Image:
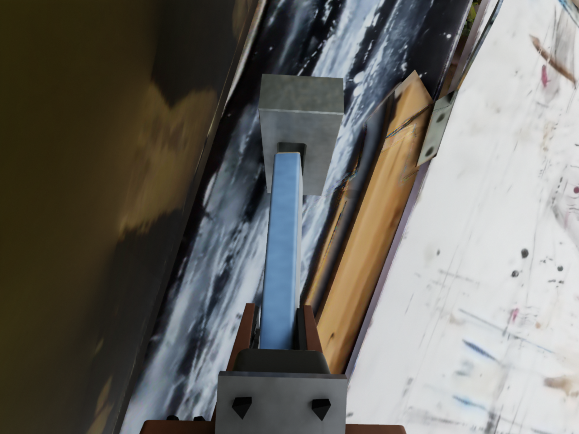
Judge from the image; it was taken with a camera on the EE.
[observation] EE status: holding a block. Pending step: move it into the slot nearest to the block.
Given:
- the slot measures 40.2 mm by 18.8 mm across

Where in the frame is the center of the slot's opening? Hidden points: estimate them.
(290, 160)
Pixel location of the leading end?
(289, 165)
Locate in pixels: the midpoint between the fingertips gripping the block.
(277, 326)
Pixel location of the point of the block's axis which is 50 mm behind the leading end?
(286, 231)
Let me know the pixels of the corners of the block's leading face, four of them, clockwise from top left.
(275, 150), (299, 150), (302, 178), (281, 178)
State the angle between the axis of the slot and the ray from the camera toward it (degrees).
57°
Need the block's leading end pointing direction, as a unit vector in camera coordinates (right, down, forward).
[0.05, -0.89, 0.45]
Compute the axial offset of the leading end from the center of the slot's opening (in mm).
2 mm
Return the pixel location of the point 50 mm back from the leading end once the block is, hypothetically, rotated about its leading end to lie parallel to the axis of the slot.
(286, 234)
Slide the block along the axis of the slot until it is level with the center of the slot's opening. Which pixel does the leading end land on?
(290, 162)
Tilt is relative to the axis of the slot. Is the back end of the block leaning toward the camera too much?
Yes
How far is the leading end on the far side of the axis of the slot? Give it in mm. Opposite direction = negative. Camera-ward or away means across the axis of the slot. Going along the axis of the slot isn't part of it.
2
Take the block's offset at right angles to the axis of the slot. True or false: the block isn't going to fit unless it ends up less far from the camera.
True
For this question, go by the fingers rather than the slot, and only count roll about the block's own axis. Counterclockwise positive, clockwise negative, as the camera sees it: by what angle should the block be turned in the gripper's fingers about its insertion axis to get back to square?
-9°
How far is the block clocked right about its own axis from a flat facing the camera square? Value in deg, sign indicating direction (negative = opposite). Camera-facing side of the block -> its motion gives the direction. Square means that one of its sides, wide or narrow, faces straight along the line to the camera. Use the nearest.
-7
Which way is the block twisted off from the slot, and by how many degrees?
Counterclockwise, 7°
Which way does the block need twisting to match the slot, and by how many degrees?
Clockwise, 7°
